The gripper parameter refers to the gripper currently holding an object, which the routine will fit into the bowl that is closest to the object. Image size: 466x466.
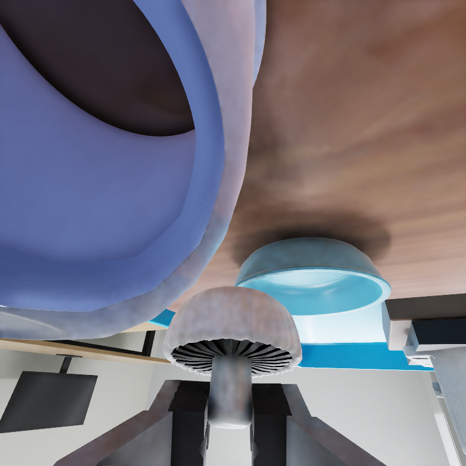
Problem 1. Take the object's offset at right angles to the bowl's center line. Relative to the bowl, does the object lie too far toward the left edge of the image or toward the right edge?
It lies too far toward the left edge.

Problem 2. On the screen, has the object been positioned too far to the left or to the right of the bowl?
It has been positioned too far to the left.

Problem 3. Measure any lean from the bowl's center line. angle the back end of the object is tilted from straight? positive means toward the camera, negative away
+11°

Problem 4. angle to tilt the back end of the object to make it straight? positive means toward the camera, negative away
-11°

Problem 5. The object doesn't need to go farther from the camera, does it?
Yes, it does.

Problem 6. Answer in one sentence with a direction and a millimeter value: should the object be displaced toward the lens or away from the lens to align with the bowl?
It should be displaced 28 mm away from the lens.

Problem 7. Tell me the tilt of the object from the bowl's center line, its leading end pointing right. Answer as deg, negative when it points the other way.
-2

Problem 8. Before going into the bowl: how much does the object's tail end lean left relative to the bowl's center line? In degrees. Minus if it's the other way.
-2
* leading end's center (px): (233, 307)
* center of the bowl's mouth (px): (304, 299)
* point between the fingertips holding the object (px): (230, 401)
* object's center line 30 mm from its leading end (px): (230, 402)
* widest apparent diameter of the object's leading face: 94 px
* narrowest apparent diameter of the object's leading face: 43 px
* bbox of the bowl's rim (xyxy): [236, 272, 383, 316]
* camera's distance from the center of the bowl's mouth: 12.5 cm
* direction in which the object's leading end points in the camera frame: [0.04, -0.73, 0.68]
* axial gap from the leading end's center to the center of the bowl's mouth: 12 mm
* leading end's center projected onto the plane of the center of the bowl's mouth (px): (235, 278)
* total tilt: 11°
